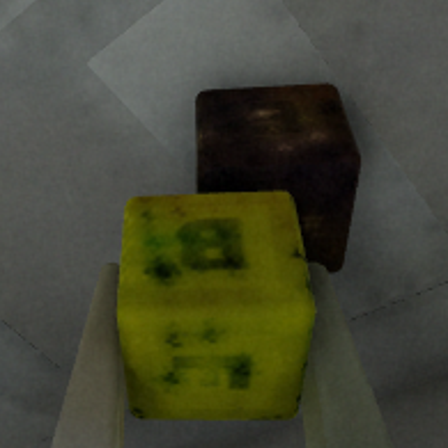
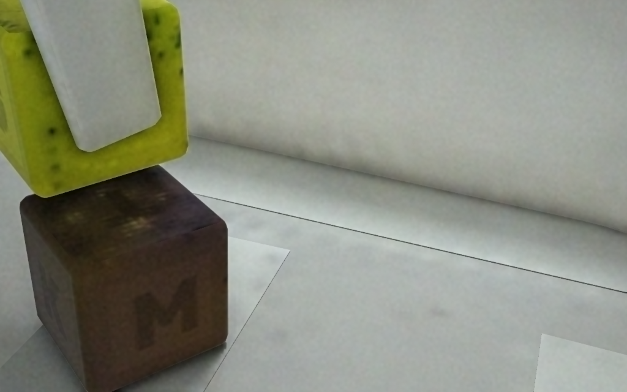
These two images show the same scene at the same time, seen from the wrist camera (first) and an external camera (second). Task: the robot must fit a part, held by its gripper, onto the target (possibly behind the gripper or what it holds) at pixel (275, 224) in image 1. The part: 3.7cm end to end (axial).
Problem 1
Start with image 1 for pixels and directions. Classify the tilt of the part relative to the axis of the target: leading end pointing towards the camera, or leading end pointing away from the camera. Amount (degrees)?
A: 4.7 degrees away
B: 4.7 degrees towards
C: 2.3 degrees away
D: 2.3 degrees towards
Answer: D

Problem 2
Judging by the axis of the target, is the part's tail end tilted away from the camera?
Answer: Yes

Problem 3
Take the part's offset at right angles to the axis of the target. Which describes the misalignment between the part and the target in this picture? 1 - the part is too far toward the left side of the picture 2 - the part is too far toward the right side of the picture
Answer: 1

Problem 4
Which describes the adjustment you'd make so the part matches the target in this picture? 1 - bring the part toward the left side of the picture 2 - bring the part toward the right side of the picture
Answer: 2

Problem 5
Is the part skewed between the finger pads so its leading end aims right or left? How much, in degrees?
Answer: 0.0 degrees

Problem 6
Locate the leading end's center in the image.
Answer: x=207, y=248

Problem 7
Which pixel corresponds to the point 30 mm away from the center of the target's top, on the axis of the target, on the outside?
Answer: x=290, y=314

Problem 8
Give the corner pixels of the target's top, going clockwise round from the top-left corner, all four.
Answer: x=200, y=166, x=362, y=160, x=341, y=276, x=201, y=278

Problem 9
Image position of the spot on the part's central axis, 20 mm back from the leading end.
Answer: x=210, y=312

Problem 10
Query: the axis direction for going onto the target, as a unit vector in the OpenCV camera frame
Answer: [0.09, -0.68, 0.73]

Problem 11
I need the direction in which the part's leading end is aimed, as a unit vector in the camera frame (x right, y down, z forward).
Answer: [0.08, -0.71, 0.70]

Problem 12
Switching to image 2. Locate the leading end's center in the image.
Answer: x=88, y=148

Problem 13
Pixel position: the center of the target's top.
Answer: x=121, y=207

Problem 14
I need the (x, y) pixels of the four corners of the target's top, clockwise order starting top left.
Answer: x=17, y=194, x=156, y=158, x=228, y=220, x=76, y=269

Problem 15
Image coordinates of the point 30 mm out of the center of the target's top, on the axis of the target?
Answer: x=110, y=83

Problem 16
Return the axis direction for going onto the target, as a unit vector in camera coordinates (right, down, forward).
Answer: [-0.05, 0.87, 0.50]

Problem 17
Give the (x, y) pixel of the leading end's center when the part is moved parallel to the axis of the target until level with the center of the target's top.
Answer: x=91, y=178

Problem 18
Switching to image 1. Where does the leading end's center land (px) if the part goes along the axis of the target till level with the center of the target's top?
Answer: x=206, y=227

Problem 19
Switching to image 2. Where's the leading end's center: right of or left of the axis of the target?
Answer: Left

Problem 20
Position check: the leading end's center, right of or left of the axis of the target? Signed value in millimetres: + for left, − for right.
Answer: 6.1
